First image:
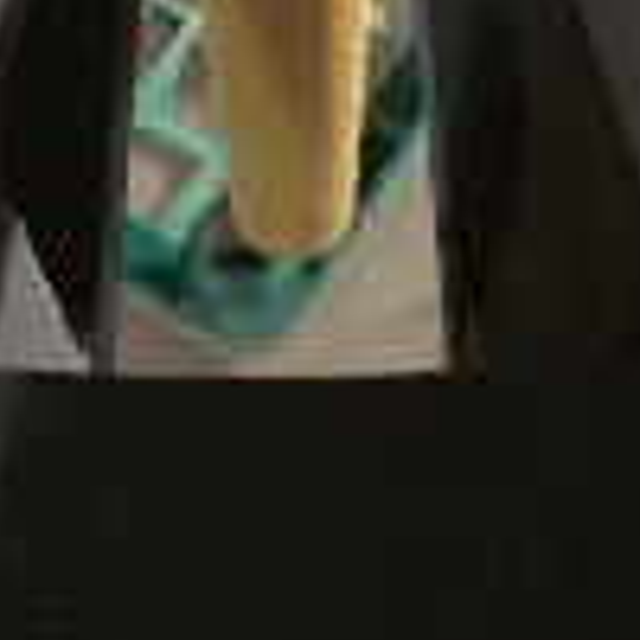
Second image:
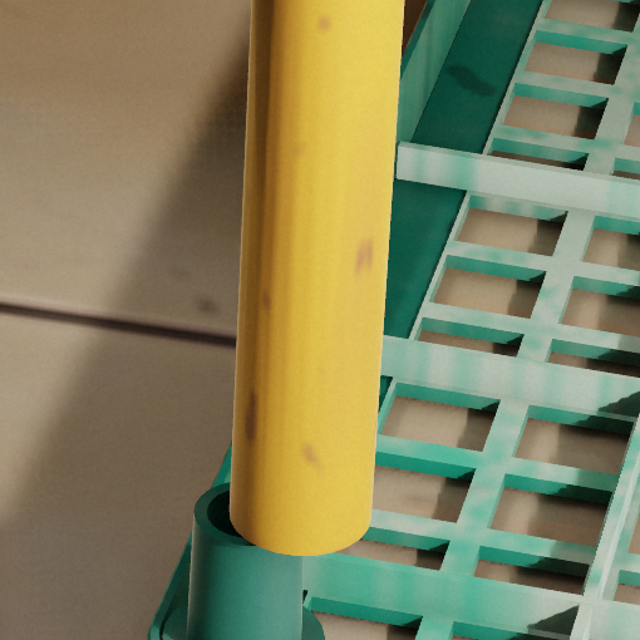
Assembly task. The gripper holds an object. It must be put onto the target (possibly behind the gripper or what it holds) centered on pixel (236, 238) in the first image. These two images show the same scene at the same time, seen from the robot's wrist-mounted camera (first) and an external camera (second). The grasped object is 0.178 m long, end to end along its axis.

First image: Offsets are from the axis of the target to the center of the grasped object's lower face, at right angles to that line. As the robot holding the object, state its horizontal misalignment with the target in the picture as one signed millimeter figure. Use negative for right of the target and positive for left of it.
-9.3 mm
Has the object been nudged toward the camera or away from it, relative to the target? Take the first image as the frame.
Away from it
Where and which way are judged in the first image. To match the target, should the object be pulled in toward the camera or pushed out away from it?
Pulled in
